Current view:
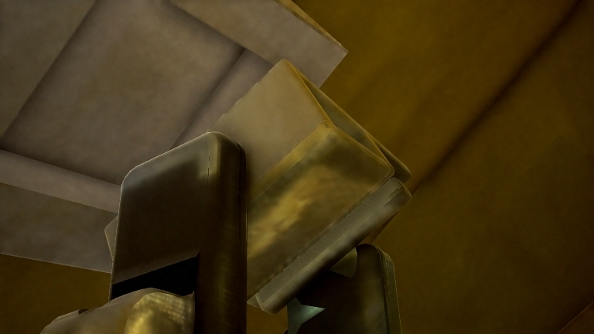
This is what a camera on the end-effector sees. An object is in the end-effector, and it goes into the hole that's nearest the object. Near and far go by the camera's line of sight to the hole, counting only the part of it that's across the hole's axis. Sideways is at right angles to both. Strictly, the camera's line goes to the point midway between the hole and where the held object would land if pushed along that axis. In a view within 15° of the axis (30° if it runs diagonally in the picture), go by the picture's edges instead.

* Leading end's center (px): [265, 193]
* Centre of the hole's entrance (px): [140, 117]
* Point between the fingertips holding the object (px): [271, 202]
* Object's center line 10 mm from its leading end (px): [285, 231]
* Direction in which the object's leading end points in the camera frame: [-0.38, -0.63, 0.67]
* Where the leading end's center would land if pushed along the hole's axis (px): [207, 120]
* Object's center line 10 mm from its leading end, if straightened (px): [293, 229]

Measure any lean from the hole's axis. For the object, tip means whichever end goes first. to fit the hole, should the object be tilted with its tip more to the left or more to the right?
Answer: left

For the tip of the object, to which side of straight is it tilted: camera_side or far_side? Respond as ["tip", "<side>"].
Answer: ["tip", "far_side"]

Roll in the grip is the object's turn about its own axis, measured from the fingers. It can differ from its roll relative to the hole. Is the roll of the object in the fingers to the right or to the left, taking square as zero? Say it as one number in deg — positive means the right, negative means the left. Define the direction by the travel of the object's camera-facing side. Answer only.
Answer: -1

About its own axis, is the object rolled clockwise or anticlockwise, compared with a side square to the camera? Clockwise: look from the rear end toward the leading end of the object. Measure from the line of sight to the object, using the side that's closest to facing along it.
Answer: Anticlockwise

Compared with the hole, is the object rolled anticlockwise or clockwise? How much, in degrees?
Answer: 6° clockwise

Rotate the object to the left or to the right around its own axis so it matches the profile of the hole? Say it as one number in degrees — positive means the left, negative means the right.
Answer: 6

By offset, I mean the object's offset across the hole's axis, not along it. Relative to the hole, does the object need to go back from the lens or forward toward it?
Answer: Forward toward the lens, 11.3 mm.

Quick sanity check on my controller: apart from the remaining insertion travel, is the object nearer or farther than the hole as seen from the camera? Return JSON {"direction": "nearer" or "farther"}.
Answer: {"direction": "farther"}
